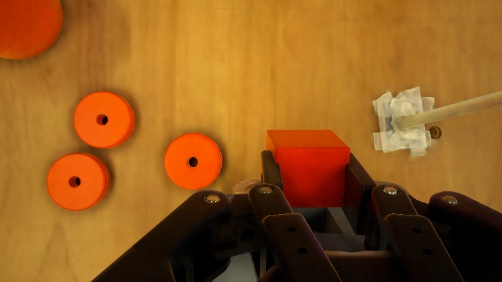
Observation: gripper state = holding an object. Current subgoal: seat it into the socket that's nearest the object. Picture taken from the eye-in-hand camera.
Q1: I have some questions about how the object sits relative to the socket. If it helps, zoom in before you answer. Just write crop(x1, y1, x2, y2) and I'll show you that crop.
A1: crop(200, 70, 400, 270)
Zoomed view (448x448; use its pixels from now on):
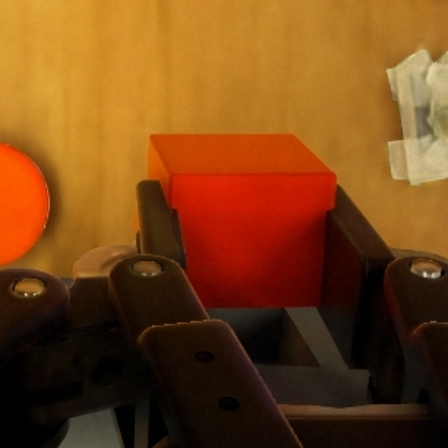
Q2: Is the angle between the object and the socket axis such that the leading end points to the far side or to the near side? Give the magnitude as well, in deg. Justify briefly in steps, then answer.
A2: If it were straight, the object would be seen about 73° from end-on
It's seen about 66° from end-on
Its back end leans 73 - 66 = 7° to the near side, so its leading end points to the far side
Final answer: far side, 7 degrees
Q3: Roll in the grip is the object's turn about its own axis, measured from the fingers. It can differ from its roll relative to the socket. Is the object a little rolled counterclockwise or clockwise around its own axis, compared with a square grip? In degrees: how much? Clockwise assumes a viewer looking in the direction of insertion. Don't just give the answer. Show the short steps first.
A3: Across its leading end, its midline runs from [153, 276] to [305, 274]
Square in the fingers, that would run from [152, 275] to [306, 275]
So it's rolled about 2° counterclockwise
Final answer: counterclockwise, 2 degrees
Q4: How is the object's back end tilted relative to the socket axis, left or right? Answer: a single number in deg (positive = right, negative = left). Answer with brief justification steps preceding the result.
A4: Leading end at [229, 275]
20 mm back along its center line: [234, 188]
If it were straight, that would be at [239, 186]
The difference has a component of 4.3 px left
At about 4.76 px/mm, that's 4.3 / 4.76 = 0.9 mm
Its back end leans asin(0.9 / 20) = 3° that way, so its leading end points right
Final answer: -3
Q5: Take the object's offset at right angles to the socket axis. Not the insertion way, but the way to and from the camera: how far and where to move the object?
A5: 7.5 mm farther from the camera
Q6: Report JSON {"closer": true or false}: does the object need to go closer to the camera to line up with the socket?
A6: {"closer": false}
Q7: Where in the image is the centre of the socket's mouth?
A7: [225, 329]
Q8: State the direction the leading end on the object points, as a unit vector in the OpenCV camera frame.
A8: [-0.01, 0.96, 0.27]
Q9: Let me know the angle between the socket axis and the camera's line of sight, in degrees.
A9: 69 degrees
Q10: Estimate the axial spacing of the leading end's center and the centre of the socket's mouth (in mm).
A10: 15.4 mm
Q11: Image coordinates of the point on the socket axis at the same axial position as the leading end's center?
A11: [232, 265]
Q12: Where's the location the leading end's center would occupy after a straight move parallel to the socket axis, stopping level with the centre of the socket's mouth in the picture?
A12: [222, 342]
